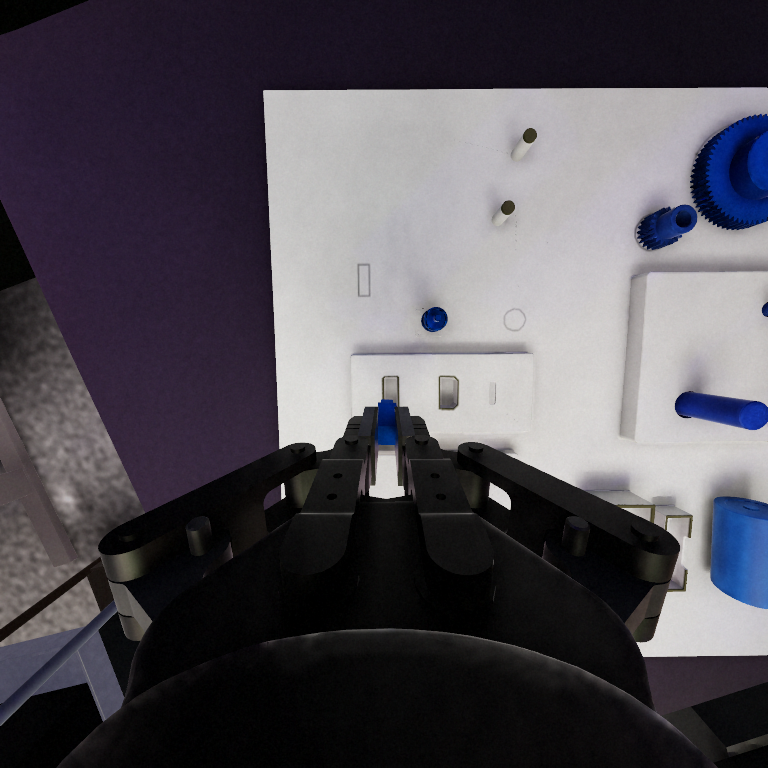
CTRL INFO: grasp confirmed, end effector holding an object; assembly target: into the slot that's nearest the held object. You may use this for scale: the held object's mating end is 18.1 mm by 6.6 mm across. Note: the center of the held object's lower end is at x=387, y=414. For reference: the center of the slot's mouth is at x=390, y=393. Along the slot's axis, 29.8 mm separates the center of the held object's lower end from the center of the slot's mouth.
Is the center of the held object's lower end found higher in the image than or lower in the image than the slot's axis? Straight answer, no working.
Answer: lower

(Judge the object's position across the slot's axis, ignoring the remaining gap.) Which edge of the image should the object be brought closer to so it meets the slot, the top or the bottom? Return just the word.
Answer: top

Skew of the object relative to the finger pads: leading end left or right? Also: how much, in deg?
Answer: left, 1 deg

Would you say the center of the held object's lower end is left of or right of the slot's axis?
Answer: left

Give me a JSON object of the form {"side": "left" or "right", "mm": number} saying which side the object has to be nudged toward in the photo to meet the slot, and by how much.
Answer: {"side": "right", "mm": 2.9}

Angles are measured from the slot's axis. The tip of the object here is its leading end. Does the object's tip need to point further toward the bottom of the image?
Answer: Yes

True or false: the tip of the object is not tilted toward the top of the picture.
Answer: False

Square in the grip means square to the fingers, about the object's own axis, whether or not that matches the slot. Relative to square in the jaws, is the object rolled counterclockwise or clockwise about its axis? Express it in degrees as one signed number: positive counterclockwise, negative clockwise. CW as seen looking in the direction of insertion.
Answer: 0

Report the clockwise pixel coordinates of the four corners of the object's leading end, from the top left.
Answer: x=381, y=399, x=392, y=399, x=393, y=429, x=381, y=429

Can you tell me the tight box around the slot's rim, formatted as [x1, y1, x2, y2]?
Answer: [383, 377, 397, 408]

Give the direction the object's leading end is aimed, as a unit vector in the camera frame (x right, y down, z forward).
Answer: [0.00, -0.28, 0.96]

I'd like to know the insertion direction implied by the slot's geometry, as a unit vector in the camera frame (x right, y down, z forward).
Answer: [-0.01, -0.10, 0.99]

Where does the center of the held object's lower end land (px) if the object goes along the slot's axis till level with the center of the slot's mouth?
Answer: x=386, y=405

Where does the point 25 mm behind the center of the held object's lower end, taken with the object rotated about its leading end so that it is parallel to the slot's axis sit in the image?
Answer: x=388, y=425
